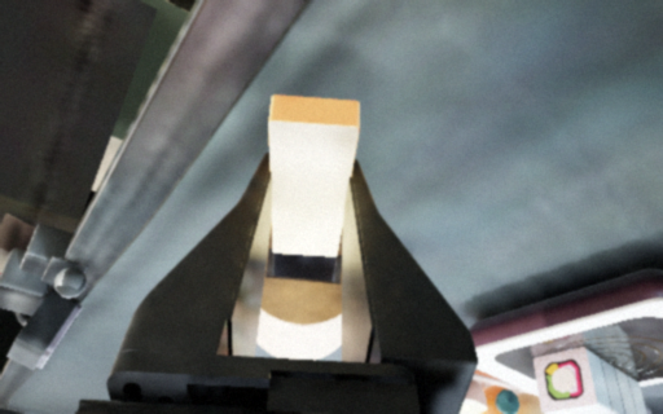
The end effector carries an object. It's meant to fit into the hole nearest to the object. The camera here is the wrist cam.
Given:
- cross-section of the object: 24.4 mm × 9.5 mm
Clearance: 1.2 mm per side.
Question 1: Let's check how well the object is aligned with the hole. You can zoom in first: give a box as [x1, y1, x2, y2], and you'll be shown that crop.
[120, 40, 420, 340]
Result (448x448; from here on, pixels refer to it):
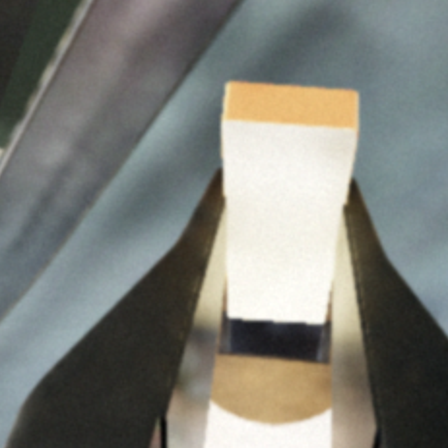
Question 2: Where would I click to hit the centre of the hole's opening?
(275, 337)
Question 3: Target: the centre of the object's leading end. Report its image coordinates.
(277, 304)
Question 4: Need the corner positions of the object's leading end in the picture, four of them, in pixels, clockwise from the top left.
(230, 285), (325, 291), (324, 324), (227, 318)
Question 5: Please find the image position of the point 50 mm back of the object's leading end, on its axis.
(285, 188)
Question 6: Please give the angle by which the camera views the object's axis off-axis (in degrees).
29°
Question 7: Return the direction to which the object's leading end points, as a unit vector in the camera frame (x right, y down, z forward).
[-0.07, 0.54, 0.84]
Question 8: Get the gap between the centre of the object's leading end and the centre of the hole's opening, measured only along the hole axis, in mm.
25.4 mm
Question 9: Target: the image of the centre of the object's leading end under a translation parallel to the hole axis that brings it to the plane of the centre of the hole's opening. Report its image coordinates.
(272, 350)
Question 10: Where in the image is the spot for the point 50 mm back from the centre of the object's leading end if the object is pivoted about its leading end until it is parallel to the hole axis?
(288, 181)
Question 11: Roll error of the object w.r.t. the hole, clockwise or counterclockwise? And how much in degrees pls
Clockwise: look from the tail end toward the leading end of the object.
counterclockwise, 2°
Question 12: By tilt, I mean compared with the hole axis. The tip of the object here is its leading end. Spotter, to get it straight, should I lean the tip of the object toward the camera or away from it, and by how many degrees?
Toward the camera, 2°
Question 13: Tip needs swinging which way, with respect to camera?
Toward the camera.
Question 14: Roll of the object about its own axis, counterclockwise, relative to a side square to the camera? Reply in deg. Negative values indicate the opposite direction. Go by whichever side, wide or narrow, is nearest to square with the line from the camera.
1
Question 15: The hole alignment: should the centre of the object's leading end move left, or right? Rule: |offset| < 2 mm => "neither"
neither
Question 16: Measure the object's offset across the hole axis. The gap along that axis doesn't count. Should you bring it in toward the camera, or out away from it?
Out away from it
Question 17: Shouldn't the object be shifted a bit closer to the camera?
No
